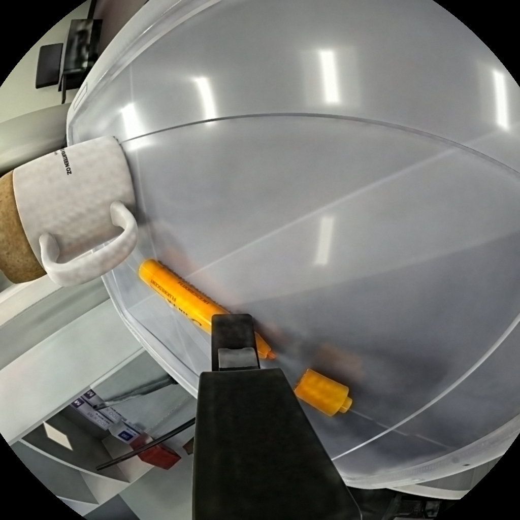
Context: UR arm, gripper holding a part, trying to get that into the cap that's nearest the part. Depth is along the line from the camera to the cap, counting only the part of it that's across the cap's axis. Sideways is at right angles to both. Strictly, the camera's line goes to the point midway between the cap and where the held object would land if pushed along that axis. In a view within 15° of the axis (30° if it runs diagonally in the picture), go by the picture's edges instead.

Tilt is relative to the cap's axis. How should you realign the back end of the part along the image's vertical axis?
Tilt it up
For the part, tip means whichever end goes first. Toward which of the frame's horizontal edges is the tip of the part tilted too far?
Toward the top edge
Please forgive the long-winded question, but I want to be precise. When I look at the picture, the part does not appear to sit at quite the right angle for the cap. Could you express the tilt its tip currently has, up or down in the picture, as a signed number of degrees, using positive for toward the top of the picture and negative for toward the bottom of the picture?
+1.8°
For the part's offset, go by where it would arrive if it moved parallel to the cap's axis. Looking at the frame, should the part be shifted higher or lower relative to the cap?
Lower
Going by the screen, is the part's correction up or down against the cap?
The correction is down on the screen.
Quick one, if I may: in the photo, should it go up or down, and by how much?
Down, 3.7 mm
